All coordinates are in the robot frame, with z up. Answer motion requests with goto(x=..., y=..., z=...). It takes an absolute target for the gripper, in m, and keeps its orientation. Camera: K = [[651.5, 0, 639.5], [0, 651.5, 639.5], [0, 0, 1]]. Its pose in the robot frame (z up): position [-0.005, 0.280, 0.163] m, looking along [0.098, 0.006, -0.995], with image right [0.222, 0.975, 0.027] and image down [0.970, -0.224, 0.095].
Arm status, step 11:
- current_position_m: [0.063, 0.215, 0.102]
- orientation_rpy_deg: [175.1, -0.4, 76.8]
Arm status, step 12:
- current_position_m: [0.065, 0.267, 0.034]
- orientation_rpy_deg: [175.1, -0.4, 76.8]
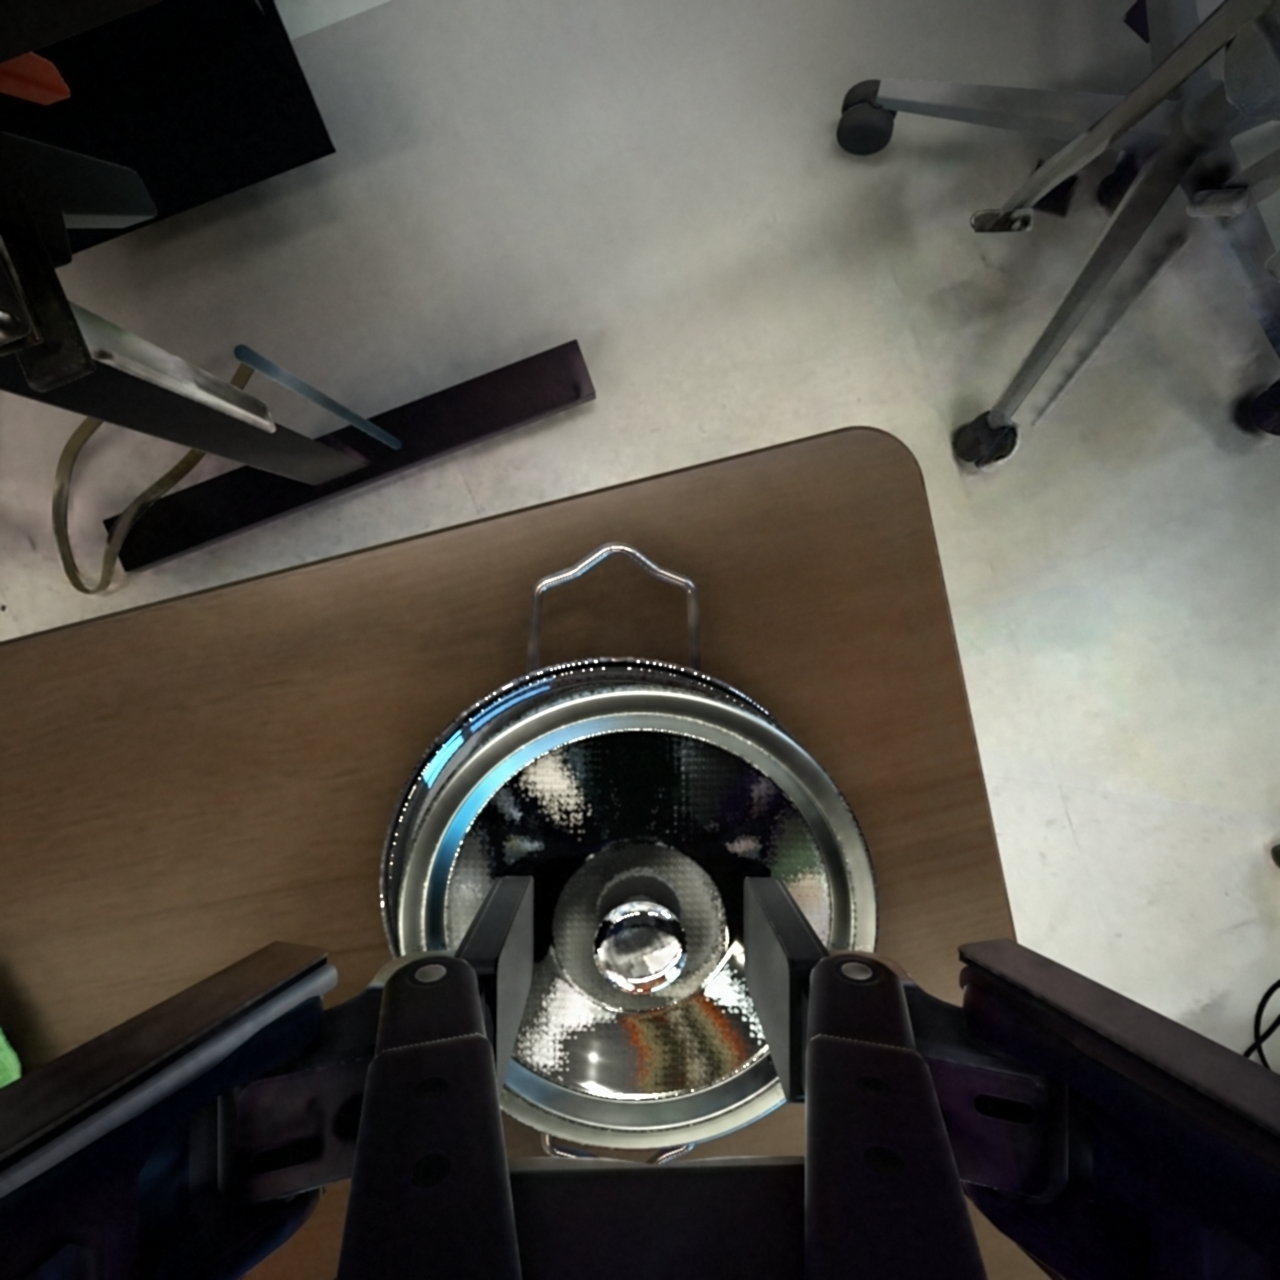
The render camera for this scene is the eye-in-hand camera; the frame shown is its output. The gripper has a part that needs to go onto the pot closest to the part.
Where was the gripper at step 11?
[0.063, 0.215, 0.102]
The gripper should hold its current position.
goto(x=0.065, y=0.267, z=0.034)
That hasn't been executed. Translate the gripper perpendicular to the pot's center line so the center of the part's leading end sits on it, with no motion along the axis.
goto(x=0.059, y=0.263, z=0.034)
